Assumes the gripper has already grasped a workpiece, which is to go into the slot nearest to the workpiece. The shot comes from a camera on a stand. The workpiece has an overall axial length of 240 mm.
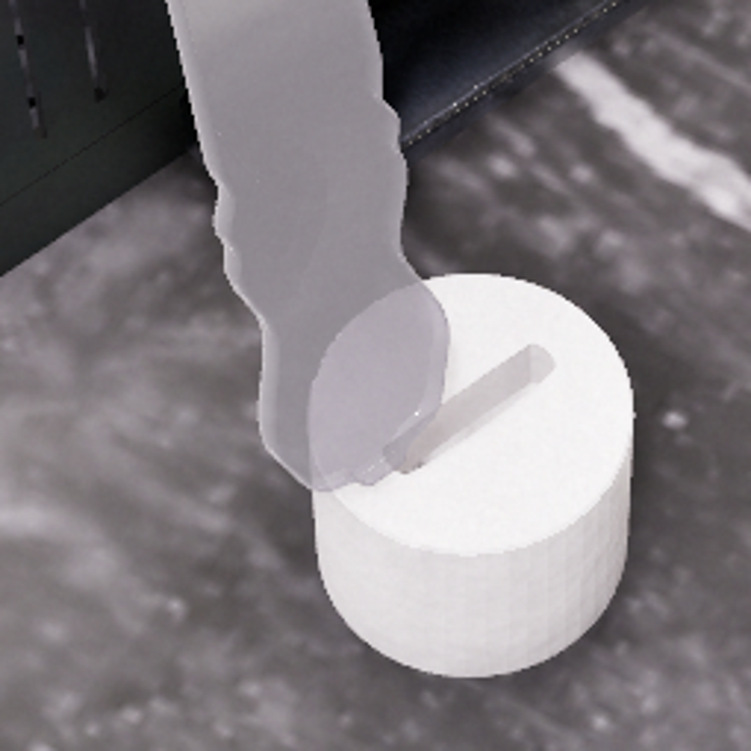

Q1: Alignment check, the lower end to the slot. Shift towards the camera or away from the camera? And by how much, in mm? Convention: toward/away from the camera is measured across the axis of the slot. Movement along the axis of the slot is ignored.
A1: 9.3 mm away
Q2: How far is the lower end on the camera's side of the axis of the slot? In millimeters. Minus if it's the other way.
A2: 9.3
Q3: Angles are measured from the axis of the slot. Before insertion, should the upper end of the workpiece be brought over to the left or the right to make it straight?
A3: right
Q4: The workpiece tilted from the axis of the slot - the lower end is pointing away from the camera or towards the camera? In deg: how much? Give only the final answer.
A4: 10° towards
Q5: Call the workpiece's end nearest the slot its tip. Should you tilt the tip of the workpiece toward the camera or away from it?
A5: away
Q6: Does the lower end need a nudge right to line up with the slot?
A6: Yes
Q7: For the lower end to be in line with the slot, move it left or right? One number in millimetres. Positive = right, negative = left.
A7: 11.5
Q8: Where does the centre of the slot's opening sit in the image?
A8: (471, 409)
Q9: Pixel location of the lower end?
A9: (381, 473)
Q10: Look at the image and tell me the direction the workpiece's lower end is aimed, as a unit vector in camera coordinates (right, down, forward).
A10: [0.06, 0.70, 0.71]
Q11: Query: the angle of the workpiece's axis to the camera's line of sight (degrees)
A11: 40
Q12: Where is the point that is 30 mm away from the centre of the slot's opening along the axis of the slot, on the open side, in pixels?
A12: (469, 284)
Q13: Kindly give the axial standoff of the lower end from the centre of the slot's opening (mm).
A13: 0.8
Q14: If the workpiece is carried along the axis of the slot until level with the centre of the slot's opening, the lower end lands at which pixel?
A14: (381, 477)
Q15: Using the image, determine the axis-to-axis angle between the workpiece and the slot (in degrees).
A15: 12
